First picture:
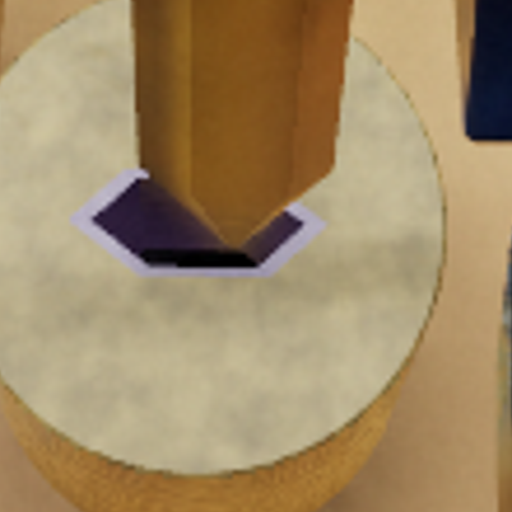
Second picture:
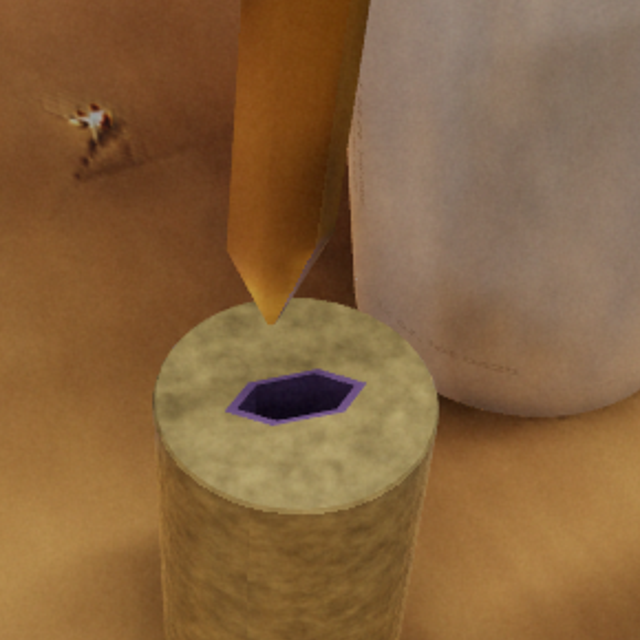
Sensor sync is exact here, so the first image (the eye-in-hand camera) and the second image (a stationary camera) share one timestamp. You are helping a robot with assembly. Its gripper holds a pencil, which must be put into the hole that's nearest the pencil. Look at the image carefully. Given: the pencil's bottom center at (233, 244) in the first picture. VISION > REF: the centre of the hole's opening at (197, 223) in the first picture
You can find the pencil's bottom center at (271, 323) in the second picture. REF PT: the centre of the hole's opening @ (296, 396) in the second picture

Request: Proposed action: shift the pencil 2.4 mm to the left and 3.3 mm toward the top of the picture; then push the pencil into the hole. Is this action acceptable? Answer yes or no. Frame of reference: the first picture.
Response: No. Swing the pencil's top 8° toward the bottom of the picture, pivoting on its bottom. Then make that move, and slide it straight in.
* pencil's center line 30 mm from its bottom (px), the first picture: (239, 84)
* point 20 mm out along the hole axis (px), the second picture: (303, 278)
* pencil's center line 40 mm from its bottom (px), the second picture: (299, 71)
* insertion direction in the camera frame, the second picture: [-0.04, 0.64, 0.77]
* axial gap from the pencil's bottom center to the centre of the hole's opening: 10.1 mm
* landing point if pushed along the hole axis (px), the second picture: (269, 381)
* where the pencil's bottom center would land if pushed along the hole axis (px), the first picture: (231, 270)
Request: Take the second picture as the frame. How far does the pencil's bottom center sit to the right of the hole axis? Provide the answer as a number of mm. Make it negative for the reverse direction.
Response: -3.4
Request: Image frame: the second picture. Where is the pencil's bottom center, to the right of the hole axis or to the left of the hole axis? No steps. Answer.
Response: left
